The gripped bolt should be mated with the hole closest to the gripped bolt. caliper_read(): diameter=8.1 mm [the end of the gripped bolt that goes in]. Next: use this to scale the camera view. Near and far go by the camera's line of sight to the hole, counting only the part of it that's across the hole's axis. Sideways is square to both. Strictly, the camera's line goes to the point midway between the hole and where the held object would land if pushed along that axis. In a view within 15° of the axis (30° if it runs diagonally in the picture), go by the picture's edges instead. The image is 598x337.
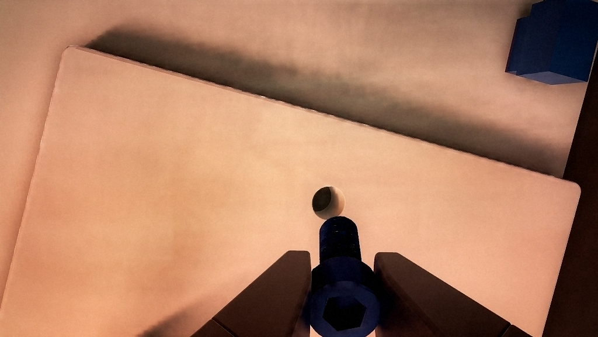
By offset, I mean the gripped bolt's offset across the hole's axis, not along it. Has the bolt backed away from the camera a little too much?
No
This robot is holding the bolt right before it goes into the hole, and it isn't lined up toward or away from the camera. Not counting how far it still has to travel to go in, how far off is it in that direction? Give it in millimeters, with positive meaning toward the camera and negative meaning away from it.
+5.9 mm
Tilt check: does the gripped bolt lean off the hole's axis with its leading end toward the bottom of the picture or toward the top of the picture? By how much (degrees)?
up, 22°
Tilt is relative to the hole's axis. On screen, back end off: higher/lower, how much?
Lower, 22°
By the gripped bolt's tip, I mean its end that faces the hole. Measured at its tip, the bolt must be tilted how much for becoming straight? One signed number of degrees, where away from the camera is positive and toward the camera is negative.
-2°
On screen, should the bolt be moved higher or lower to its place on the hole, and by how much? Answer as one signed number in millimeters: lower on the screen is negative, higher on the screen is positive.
+4.6 mm
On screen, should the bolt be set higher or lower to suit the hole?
higher
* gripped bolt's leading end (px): [338, 231]
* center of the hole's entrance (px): [328, 203]
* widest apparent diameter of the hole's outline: 33 px
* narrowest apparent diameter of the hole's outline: 31 px
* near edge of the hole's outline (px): [314, 194]
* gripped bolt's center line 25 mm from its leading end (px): [343, 301]
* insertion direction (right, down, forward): [-0.21, -0.08, 0.97]
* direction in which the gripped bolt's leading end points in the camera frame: [0.03, -0.38, 0.92]
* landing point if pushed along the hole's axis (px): [301, 206]
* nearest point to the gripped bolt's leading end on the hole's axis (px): [372, 227]
